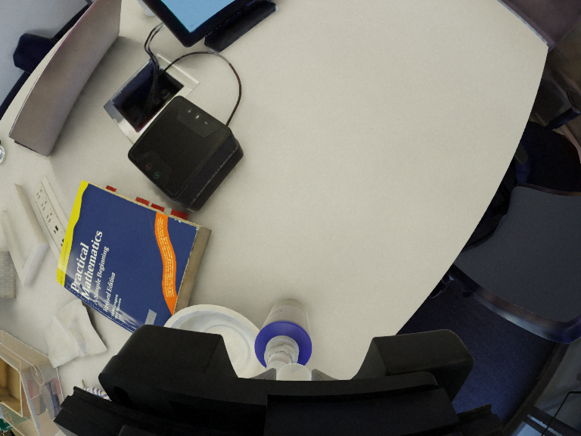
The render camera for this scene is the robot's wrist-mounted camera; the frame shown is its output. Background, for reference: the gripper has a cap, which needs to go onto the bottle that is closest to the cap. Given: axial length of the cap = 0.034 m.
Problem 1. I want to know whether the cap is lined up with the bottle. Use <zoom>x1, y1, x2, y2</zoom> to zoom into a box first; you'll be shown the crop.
<zoom>260, 320, 370, 430</zoom>
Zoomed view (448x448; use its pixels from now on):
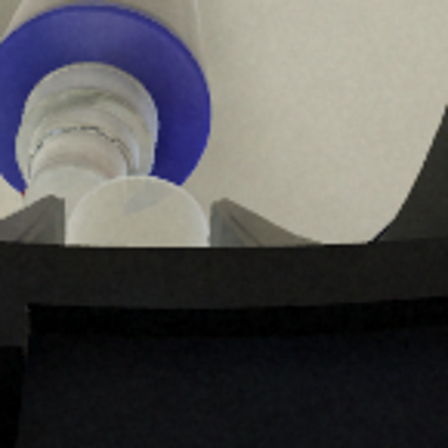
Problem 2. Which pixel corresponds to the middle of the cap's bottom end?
(137, 236)
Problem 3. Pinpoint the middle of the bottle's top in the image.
(72, 210)
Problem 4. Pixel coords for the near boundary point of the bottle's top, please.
(77, 166)
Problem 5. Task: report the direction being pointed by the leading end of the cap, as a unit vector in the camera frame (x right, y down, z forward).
[0.02, 0.16, 0.99]
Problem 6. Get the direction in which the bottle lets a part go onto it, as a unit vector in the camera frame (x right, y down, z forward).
[0.03, 0.15, 0.99]
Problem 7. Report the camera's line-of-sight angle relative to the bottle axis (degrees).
25
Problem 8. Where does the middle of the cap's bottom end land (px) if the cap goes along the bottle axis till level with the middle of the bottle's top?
(139, 203)
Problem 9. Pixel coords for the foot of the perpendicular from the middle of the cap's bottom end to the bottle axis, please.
(65, 244)
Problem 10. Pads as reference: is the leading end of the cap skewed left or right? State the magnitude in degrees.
Hard to tell from this view: somewhere between 12° left and 28° right. I'd look again from closer, or from another side.
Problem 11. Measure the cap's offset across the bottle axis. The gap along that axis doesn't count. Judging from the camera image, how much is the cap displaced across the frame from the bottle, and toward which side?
11.1 mm toward the right
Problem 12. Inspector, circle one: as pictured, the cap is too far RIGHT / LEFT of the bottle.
Right
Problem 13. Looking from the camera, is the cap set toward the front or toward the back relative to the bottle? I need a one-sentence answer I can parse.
It is set toward the front.
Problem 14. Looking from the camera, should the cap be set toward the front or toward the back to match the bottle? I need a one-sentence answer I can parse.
It should be set toward the back.
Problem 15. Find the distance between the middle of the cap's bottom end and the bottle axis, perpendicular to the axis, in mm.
11.5
